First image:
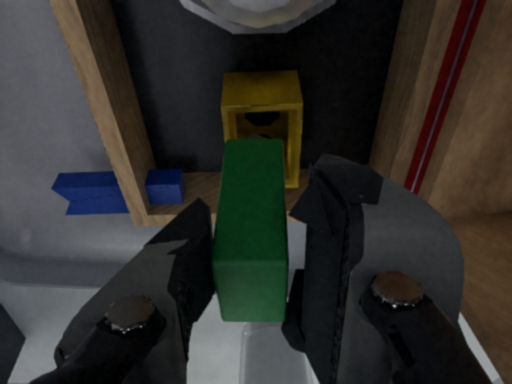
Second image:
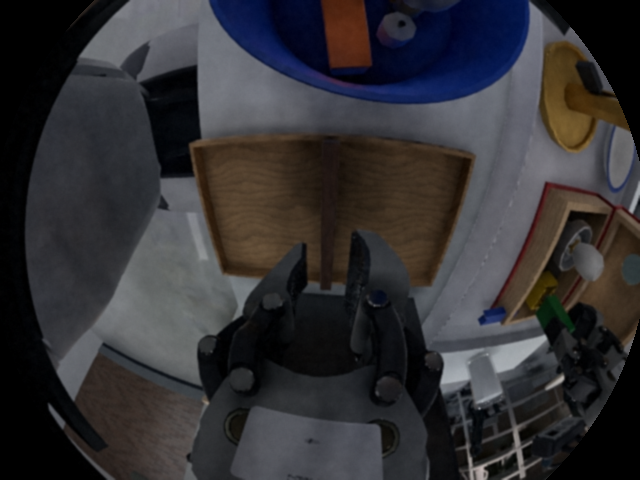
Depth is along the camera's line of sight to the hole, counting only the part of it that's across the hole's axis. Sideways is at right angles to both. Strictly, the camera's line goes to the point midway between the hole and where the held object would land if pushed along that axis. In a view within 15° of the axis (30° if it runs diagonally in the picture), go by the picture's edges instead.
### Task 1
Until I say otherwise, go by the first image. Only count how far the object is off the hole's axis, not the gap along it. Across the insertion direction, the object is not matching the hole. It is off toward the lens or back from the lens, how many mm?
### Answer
Back from the lens, 2 mm.
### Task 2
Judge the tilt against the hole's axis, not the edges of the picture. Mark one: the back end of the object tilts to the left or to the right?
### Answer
left
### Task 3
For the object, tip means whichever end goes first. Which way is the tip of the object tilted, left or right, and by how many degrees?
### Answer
Right, 1.6 degrees
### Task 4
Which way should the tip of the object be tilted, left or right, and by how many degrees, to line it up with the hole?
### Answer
Left, 1.6 degrees
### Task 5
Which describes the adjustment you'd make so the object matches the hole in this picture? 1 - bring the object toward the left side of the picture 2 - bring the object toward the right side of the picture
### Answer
2
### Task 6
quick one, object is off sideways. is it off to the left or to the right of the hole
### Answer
to the left
